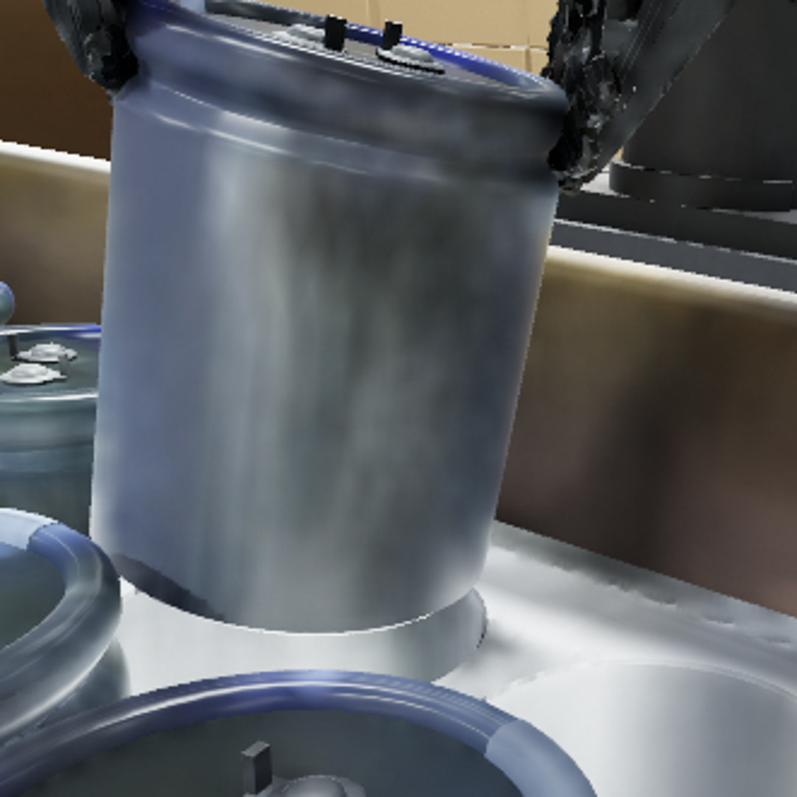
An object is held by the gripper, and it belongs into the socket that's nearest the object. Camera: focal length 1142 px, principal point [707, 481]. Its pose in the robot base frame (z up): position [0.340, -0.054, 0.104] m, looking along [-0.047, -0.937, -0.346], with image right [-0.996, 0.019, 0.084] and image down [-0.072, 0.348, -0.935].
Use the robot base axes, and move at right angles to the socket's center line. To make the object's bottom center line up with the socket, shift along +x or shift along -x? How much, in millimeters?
+x, 0.9 mm

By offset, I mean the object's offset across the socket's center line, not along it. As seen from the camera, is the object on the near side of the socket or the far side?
near

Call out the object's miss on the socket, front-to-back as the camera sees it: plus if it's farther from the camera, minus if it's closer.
-1.9 mm

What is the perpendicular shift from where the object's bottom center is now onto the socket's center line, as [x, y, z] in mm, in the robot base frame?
[0.9, -1.7, 0.0]

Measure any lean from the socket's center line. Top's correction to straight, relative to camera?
4.6° away from the camera.

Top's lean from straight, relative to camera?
4.6° toward the camera.

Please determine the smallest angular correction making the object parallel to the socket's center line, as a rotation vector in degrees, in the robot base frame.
[2, 9, 0]

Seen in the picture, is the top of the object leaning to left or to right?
right

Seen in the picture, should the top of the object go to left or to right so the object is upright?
left

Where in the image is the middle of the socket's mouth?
[298, 620]

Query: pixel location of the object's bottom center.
[298, 541]

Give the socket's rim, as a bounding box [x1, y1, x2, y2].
[91, 546, 481, 718]

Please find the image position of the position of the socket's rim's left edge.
[91, 636]

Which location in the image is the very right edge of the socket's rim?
[483, 605]

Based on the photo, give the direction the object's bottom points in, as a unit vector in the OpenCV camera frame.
[-0.24, 0.90, 0.36]

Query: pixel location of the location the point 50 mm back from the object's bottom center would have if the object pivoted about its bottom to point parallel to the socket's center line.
[275, 23]

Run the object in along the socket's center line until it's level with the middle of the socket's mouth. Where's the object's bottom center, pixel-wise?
[301, 628]
